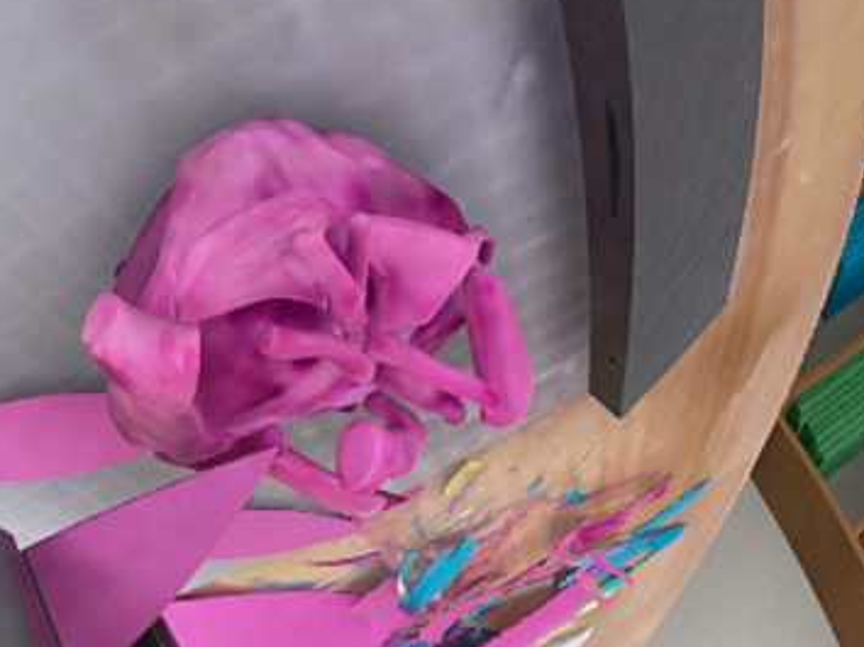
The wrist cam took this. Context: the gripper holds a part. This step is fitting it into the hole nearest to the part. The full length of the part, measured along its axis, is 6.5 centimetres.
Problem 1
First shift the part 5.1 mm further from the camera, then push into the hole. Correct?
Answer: Yes. It's already straight, so go ahead.

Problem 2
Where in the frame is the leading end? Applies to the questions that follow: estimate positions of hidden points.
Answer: (280, 444)

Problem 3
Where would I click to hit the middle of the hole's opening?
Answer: (614, 160)

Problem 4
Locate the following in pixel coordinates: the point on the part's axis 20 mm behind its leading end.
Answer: (153, 544)

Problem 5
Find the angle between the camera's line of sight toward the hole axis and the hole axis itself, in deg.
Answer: 53°

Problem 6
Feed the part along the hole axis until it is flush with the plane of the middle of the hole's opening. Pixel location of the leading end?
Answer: (627, 145)
